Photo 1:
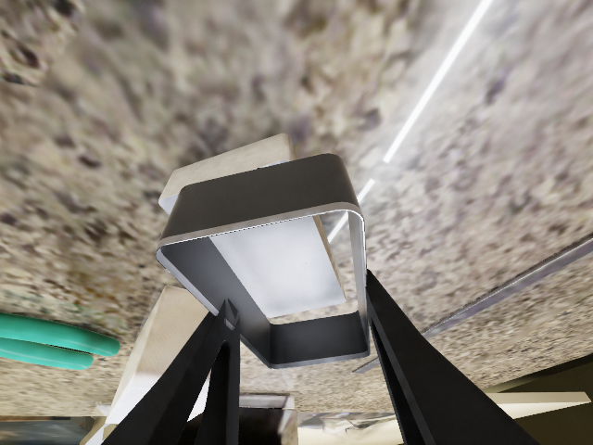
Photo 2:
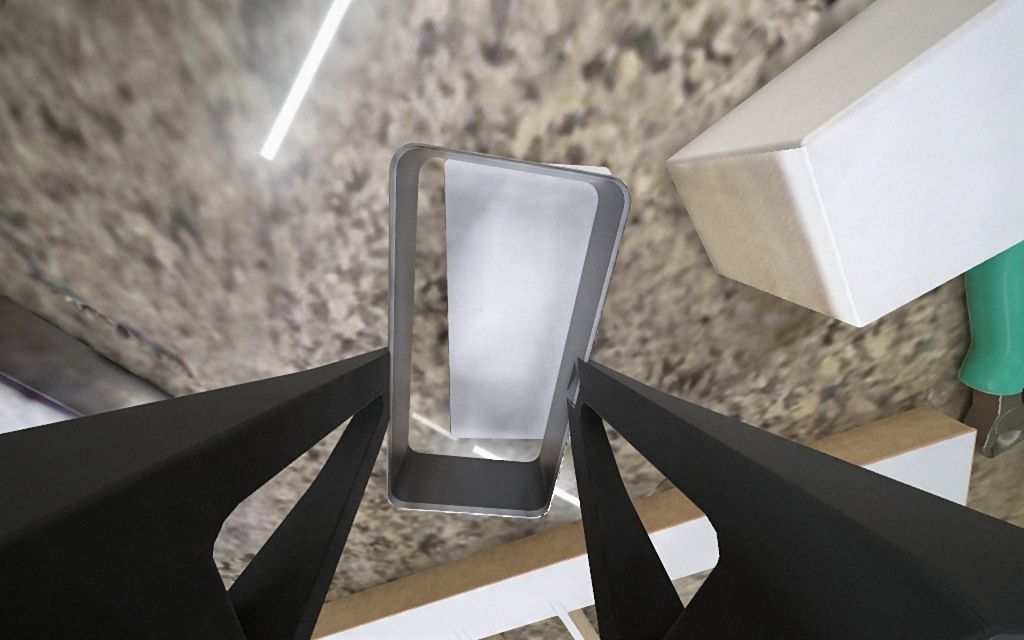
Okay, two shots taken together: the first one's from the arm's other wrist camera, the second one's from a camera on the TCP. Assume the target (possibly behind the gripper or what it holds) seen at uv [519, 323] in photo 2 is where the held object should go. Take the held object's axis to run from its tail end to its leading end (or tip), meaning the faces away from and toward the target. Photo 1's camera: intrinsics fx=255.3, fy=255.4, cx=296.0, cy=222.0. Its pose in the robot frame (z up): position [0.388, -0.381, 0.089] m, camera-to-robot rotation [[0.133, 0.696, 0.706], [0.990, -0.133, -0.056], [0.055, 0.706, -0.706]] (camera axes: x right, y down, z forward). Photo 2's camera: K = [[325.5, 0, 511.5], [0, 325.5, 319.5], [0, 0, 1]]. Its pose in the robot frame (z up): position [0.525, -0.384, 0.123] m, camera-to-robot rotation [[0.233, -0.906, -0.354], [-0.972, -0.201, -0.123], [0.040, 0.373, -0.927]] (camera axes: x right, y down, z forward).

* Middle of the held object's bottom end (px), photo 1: (294, 268)
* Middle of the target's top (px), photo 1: (275, 264)
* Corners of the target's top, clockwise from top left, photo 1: (153, 199), (290, 155), (347, 302), (267, 319)
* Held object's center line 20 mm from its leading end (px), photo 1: (297, 313)
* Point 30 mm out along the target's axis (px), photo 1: (275, 329)
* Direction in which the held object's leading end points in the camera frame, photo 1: [-0.06, -0.70, 0.71]
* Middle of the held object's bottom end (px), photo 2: (490, 338)
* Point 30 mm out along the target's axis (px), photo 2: (526, 367)
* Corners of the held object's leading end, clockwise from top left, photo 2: (416, 150), (605, 181), (539, 464), (405, 452)
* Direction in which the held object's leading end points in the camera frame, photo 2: [-0.04, -0.37, 0.93]
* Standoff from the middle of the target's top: 6.9 mm
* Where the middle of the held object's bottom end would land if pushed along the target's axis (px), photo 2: (490, 330)
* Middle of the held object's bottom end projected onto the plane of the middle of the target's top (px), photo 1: (293, 256)
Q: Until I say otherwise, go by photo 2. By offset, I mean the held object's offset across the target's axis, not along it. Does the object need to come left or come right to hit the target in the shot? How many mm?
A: Right, 10.1 mm
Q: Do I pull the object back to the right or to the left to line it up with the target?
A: right
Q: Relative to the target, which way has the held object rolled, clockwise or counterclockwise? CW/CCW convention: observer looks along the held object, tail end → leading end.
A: Clockwise
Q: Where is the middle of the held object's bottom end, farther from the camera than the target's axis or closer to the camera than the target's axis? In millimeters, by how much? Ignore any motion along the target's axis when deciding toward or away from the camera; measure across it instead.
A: Farther, 1.8 mm
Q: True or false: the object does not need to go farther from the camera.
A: True
